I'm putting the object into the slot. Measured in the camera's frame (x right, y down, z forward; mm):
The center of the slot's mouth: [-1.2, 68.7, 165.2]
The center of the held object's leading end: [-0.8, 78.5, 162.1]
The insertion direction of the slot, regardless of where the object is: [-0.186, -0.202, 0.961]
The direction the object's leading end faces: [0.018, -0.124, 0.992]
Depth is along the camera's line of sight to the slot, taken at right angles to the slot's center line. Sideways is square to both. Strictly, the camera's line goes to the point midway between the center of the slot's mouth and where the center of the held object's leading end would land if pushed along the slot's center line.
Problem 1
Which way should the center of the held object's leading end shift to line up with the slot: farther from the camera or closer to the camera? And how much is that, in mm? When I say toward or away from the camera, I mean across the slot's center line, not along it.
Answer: closer, 8.5 mm

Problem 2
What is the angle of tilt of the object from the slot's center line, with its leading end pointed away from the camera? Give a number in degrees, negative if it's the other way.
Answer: +7.5

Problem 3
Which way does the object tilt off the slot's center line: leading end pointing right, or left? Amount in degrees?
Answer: right, 10.2°

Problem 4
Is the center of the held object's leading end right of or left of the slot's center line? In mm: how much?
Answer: left, 2.7 mm
